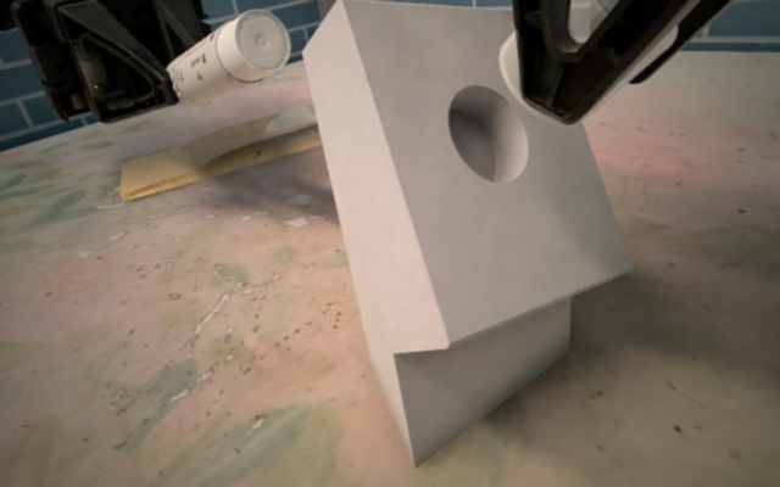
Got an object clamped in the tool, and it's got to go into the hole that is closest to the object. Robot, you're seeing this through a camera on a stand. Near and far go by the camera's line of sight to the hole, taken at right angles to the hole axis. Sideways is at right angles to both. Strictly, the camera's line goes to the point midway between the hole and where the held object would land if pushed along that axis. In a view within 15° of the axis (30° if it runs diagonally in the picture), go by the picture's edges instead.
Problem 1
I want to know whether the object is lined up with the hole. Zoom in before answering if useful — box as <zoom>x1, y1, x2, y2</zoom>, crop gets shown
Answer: <zoom>360, 0, 640, 280</zoom>
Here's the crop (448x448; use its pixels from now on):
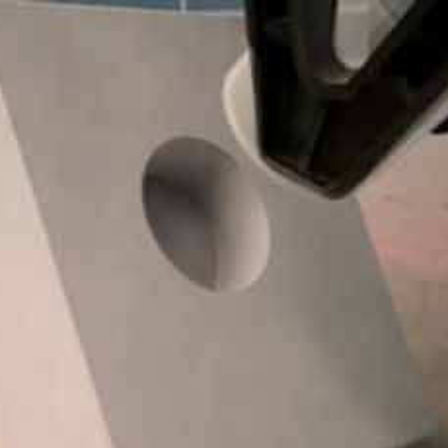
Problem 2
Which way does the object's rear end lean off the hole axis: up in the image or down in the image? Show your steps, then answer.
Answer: Leading end at (296, 129)
10 mm back along its center line: (344, 80)
If it were straight, that would be at (353, 93)
The difference has a component of 15.0 px up in the image
At about 7.48 px/mm, that's 15.0 / 7.48 = 2.0 mm
Its rear end leans asin(2.0 / 10) = 12° that way, so its leading end points down in the image
Answer: Up
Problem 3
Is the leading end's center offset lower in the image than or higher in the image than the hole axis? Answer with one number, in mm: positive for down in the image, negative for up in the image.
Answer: -3.8
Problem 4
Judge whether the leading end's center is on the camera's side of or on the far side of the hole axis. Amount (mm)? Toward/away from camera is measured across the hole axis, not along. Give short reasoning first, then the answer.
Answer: Leading end at (296, 129), hole at (208, 213)
Gap along the axis ≈ 24.3 mm
Pushed straight in, it lands at (188, 199)
Its miss has a component of 10.7 px towards the camera
Scale that way ≈ 4.04 px/mm
Offset = 10.7 / 4.04 = 2.6 mm
Answer: 2.6 mm to the camera's side
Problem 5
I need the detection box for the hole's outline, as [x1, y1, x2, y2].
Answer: [142, 136, 269, 292]
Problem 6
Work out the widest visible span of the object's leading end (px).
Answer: 177
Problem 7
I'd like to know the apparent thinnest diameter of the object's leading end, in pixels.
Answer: 104
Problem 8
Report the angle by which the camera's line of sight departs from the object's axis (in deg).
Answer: 57
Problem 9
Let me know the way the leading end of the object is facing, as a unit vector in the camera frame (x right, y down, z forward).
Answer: [-0.39, 0.39, 0.83]
